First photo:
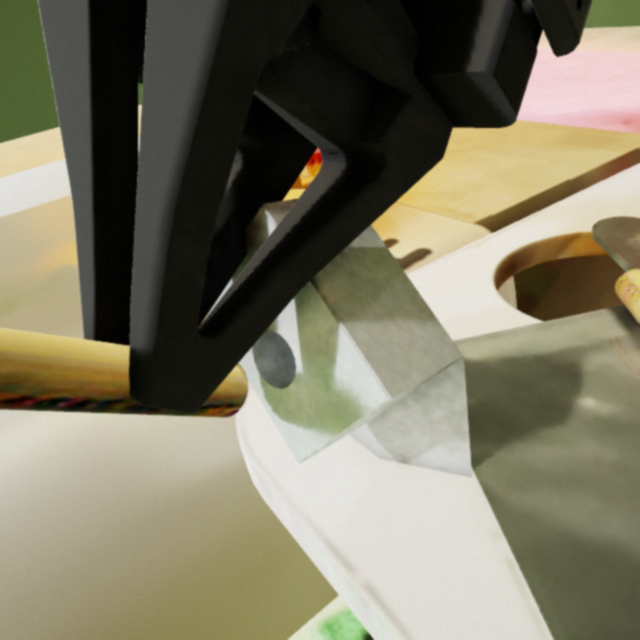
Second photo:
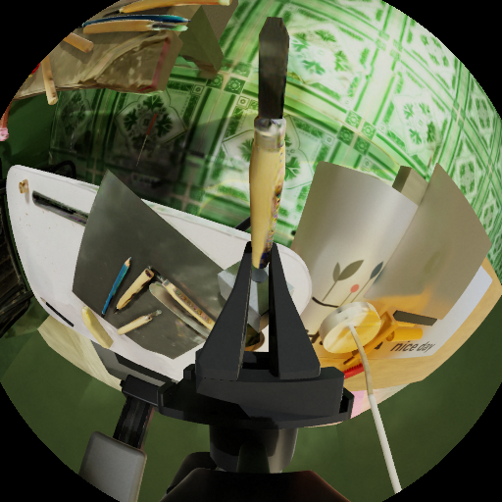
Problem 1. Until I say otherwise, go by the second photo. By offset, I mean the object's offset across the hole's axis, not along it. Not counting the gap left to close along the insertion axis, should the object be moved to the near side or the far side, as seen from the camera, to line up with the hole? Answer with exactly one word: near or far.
near
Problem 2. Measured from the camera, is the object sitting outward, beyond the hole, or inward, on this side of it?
Outward
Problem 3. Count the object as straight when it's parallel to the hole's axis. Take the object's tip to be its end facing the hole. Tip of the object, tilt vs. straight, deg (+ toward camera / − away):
-24°
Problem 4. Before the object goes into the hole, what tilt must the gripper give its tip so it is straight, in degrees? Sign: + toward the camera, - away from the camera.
+24°
